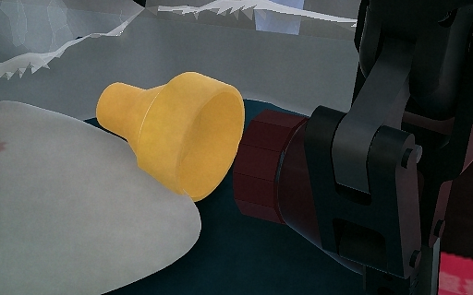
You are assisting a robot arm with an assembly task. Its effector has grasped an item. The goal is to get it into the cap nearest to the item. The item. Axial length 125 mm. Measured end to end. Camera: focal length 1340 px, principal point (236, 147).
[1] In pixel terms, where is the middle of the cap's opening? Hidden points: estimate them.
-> (211, 144)

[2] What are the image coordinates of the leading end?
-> (259, 162)

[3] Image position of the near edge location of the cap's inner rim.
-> (186, 135)

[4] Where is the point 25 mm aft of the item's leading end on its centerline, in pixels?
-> (326, 177)

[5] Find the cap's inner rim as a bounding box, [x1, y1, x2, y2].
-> [179, 91, 242, 197]

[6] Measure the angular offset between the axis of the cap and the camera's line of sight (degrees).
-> 63.1

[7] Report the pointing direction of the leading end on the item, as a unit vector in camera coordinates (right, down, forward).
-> [-0.87, -0.20, 0.46]

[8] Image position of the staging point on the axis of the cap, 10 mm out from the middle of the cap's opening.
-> (235, 154)

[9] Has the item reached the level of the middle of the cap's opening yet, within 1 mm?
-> No

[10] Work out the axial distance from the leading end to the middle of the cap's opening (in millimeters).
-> 20

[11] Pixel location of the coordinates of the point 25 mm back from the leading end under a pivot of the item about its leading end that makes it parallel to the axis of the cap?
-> (323, 188)

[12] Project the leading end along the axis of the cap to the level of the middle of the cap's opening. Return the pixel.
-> (211, 143)

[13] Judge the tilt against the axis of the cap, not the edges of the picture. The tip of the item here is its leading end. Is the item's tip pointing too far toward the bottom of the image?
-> Yes

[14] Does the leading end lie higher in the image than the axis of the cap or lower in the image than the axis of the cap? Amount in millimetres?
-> 0 mm

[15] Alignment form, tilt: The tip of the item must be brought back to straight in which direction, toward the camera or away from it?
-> The tip must be brought back 1.9° toward the camera.

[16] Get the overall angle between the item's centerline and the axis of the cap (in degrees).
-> 8.2
